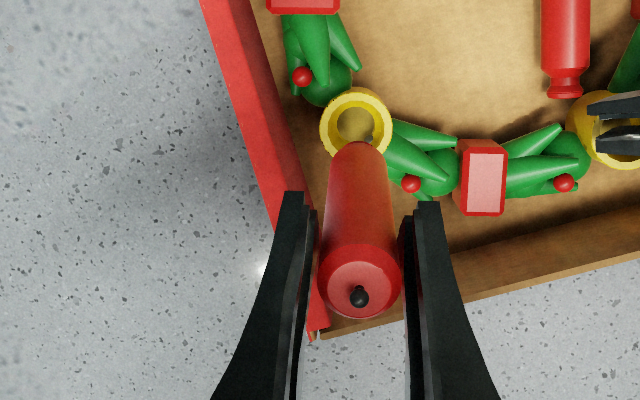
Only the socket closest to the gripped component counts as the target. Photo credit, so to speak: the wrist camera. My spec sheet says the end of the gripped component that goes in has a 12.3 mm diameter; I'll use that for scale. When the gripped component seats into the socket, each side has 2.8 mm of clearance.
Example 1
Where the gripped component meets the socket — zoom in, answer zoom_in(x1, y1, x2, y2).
zoom_in(270, 60, 440, 230)
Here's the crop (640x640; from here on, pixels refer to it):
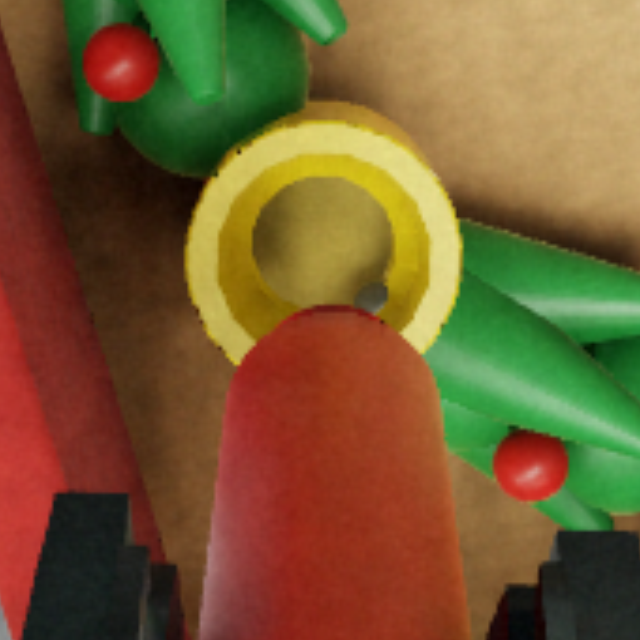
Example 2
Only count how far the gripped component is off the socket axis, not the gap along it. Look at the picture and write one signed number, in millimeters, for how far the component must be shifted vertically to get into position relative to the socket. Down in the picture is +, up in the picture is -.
-5.7 mm
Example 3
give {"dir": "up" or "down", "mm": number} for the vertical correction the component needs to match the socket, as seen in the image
{"dir": "up", "mm": 5.7}
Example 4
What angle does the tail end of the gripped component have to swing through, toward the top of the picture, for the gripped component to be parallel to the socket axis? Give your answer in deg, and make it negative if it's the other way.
8.0
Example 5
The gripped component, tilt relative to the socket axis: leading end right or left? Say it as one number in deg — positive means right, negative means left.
0.4
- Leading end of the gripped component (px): (332, 373)
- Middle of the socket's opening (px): (323, 260)
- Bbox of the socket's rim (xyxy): [217, 153, 430, 365]
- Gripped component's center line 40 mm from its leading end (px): (333, 566)
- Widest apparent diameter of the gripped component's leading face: 156 px
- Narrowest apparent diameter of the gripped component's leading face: 148 px
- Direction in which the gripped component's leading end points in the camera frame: [0.05, -0.36, 0.93]
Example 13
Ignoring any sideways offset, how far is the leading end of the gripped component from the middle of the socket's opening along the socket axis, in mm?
Can't tell exactly from nearly end-on: probably 5 to 28 mm. A side view would help.
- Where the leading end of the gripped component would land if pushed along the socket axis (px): (329, 325)
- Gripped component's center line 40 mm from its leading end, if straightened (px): (339, 481)
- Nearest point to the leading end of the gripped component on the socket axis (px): (325, 300)
